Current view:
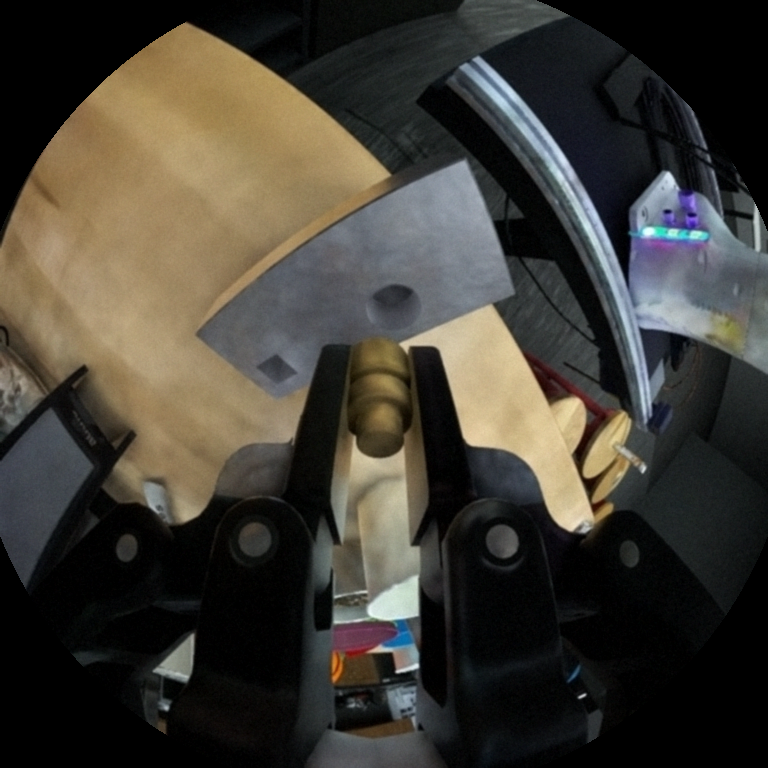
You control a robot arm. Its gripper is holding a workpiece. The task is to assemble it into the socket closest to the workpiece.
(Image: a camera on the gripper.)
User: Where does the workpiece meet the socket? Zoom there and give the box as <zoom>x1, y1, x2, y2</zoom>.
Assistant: <zoom>240, 250, 500, 510</zoom>
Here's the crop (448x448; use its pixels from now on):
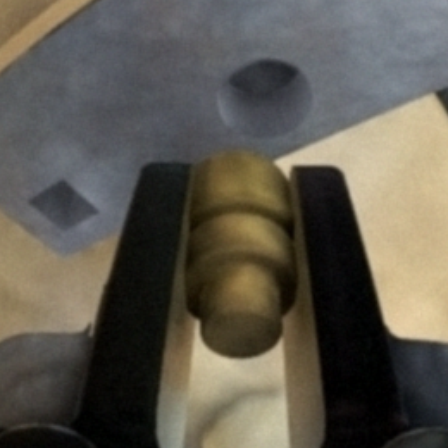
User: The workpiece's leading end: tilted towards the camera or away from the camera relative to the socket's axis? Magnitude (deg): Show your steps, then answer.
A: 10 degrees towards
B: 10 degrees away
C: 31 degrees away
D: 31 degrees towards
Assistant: If it were straight, the workpiece would be seen about 45° from end-on
It's seen about 35° from end-on
Its tail end leans 45 - 35 = 10° towards the camera, so its leading end points away from the camera
Answer: B
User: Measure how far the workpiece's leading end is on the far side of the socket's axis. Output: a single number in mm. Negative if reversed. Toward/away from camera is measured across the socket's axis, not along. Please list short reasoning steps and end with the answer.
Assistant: Leading end at (235, 198), socket at (265, 101)
Gap along the axis ≈ 20.9 mm
Pushed straight in, it lands at (233, 110)
Its miss has a component of 6.8 px away from the camera
Scale that way ≈ 4.85 px/mm
Offset = 6.8 / 4.85 = 1.4 mm
Answer: 1.4
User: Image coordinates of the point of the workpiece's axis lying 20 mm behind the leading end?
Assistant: (239, 305)
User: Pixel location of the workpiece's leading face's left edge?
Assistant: (179, 202)
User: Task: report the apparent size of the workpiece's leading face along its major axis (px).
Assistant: 111 px
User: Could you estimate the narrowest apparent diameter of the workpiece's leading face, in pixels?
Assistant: 93 px
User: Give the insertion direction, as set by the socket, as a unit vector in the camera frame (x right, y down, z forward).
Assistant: [-0.04, -0.76, 0.65]
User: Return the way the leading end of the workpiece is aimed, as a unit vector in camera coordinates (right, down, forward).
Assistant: [-0.04, -0.62, 0.78]
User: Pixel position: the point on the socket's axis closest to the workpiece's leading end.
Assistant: (275, 187)
